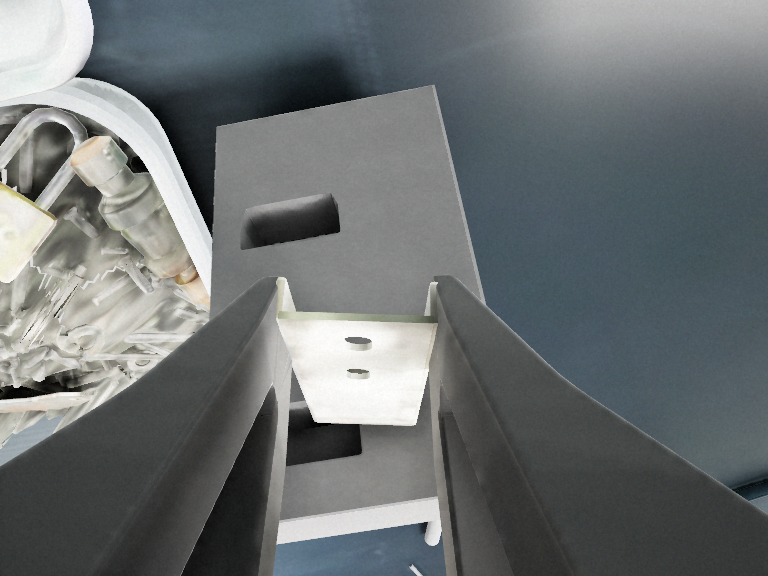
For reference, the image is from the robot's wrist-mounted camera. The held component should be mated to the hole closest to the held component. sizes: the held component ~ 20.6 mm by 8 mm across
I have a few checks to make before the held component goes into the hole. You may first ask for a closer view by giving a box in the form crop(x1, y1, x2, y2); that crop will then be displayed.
crop(200, 160, 590, 550)
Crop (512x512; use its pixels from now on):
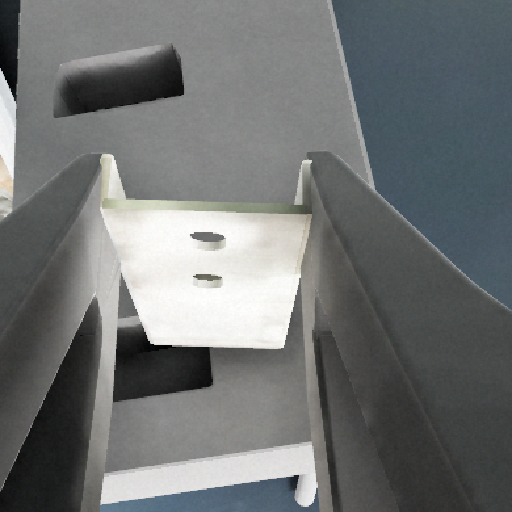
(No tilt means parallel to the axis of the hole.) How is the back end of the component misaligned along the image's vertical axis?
Tilted down
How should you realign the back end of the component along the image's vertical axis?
Tilt it up
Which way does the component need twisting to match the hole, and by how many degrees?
Counterclockwise, 9°
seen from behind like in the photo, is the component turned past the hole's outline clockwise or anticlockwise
clockwise
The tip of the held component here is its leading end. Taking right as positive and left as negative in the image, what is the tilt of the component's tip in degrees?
-9°
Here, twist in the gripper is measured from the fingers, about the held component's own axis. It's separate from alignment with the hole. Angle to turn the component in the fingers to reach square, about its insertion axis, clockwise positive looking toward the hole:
-3°
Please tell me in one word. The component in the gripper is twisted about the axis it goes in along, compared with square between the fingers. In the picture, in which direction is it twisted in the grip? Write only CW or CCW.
CW
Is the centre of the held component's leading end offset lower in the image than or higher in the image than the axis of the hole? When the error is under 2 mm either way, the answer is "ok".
higher
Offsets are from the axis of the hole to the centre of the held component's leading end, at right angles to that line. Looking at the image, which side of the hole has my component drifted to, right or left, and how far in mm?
Right, 15.7 mm
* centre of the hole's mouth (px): (129, 357)
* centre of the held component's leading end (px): (217, 322)
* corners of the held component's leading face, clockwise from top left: (153, 295), (283, 299), (283, 349), (149, 344)
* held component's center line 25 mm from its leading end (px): (213, 271)
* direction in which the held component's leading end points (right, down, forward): [-0.01, 0.43, 0.90]
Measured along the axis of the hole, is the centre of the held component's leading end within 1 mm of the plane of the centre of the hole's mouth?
no
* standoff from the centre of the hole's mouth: 6.8 mm
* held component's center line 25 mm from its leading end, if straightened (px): (185, 254)
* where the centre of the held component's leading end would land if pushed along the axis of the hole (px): (224, 336)
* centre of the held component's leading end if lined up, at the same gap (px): (118, 343)
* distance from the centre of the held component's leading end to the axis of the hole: 15.9 mm
